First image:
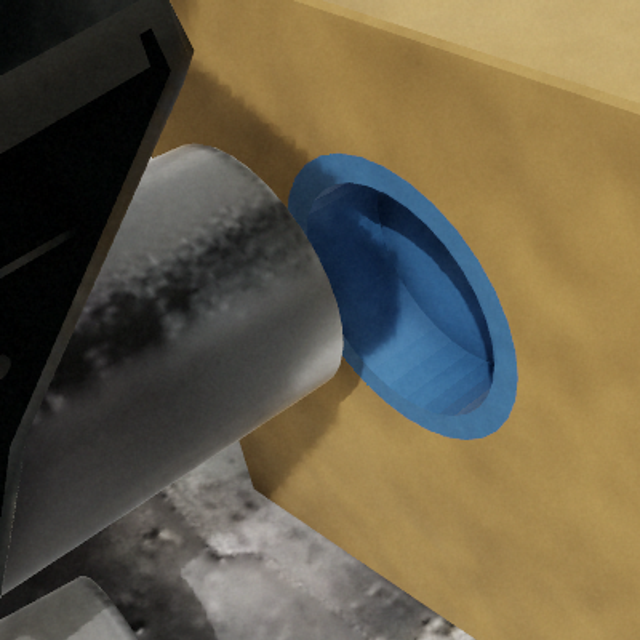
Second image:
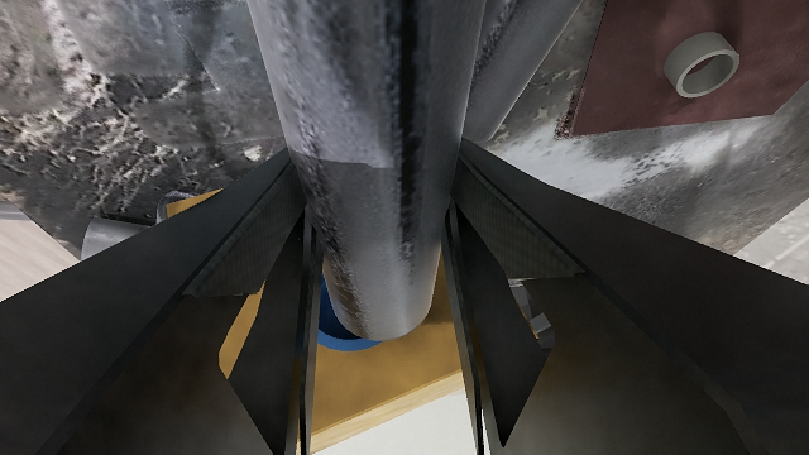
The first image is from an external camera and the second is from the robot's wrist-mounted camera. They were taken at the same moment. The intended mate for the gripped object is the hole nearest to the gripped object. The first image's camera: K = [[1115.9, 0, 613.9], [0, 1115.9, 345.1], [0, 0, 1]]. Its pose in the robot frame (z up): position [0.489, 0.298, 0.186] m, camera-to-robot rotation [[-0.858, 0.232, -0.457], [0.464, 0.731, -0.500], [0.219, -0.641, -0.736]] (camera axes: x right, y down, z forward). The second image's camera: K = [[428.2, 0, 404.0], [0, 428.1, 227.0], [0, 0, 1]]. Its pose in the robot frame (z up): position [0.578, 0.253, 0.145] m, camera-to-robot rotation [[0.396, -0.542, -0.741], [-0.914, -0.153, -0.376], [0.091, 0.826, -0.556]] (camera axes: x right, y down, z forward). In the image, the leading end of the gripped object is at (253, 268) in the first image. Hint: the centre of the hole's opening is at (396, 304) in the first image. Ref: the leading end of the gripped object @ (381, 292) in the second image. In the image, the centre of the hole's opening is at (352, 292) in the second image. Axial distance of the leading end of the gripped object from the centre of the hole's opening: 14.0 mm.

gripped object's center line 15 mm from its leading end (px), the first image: (141, 329)
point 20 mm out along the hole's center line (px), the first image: (272, 385)
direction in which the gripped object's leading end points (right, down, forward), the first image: [0.62, -0.49, 0.61]
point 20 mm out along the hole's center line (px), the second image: (346, 265)
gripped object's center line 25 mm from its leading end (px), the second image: (380, 251)
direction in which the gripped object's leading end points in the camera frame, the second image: [-0.02, 0.56, 0.83]
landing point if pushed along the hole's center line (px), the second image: (383, 310)
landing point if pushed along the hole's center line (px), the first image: (343, 218)
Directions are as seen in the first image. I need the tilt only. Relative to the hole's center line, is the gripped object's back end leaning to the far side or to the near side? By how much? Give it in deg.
far side, 1 degree
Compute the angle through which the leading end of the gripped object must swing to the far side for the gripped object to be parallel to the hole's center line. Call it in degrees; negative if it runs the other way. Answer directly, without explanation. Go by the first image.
+1
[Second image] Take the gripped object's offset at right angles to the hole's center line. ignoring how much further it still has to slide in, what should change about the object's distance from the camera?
make it farther
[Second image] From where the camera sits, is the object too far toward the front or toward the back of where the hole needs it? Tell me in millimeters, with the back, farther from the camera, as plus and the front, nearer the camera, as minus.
-8.3 mm
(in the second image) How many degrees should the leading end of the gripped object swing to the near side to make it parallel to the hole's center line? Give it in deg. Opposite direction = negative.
0
